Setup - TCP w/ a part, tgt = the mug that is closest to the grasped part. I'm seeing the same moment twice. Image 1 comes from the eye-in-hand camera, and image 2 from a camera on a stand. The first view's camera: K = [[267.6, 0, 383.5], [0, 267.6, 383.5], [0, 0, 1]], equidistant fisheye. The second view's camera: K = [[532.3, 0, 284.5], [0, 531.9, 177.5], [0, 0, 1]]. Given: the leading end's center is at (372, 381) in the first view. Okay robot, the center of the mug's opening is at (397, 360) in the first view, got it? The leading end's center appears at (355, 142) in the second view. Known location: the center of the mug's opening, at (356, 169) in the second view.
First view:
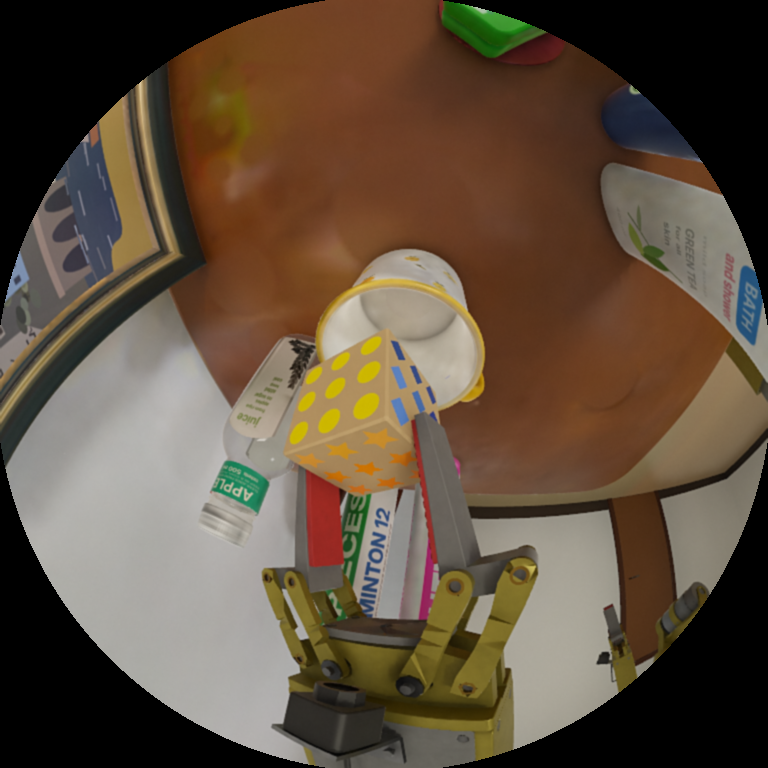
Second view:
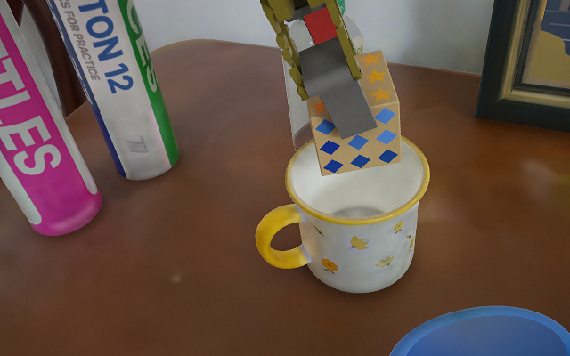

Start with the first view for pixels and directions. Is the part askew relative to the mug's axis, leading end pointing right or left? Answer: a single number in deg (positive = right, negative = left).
-8

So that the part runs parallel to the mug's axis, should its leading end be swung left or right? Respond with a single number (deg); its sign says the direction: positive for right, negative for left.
8

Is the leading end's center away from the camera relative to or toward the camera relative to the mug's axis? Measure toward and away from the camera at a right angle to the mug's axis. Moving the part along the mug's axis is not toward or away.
Away

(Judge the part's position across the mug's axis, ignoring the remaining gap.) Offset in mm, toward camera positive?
-8 mm
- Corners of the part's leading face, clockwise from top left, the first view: (305, 370), (387, 326), (435, 392), (361, 421)
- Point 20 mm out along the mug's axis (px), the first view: (393, 384)
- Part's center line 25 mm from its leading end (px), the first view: (370, 415)
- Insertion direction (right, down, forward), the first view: [0.15, -0.69, 0.70]
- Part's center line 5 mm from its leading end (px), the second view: (354, 137)
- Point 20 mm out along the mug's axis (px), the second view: (355, 148)
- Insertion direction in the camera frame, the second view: [0.11, 0.74, 0.67]
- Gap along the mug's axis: 14 mm
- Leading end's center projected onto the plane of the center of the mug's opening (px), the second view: (355, 156)
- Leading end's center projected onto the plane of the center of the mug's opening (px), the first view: (376, 366)

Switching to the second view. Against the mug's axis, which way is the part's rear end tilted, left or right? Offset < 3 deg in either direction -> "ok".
Left

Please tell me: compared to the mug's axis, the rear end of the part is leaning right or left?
Left
